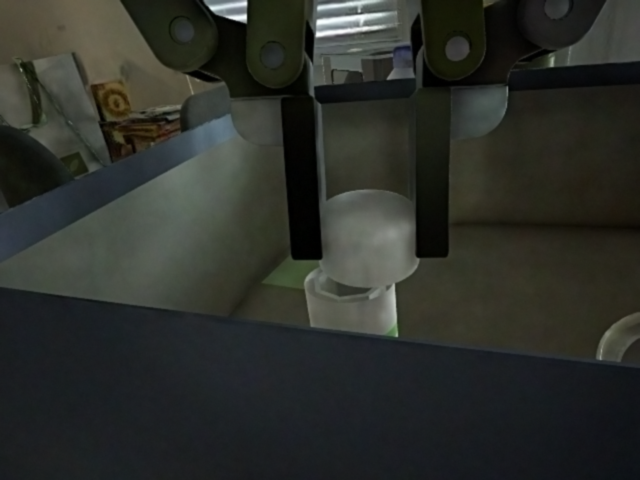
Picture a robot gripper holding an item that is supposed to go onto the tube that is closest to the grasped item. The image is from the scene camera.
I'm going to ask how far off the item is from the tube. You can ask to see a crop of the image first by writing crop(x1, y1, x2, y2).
crop(290, 170, 490, 370)
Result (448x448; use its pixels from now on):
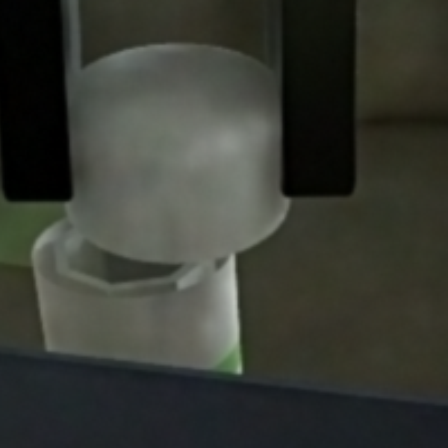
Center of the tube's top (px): (131, 245)
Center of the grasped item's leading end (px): (176, 198)
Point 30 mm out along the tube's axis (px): (108, 0)
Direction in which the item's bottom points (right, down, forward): [0.10, 0.84, 0.54]
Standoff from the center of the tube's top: 7.6 mm
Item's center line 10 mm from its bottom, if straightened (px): (170, 115)
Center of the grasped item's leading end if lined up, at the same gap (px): (126, 188)
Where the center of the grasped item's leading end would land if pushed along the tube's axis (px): (180, 257)
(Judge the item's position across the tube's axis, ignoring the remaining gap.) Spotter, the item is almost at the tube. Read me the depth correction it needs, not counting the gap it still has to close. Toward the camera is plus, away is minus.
-3.5 mm
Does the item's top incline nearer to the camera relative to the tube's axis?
Yes
